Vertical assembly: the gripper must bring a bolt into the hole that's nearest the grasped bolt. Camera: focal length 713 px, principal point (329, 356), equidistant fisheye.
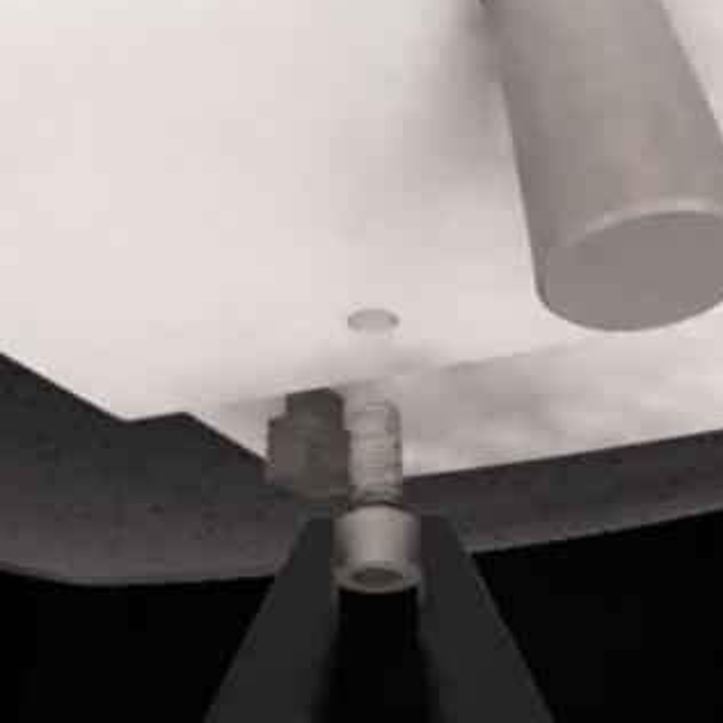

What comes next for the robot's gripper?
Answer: Swing the bolt's rear end 13 degrees away from the camera, pivoting on its leading end. Move the bolt 0.2 cm away from the camera. Then guide it straight in.
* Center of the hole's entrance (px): (373, 322)
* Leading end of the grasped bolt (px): (375, 413)
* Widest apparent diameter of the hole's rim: 51 px
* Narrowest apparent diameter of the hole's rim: 25 px
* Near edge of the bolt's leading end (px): (375, 398)
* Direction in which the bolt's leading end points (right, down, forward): [0.02, -0.77, 0.64]
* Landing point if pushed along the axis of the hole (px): (374, 316)
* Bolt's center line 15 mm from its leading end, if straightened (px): (375, 504)
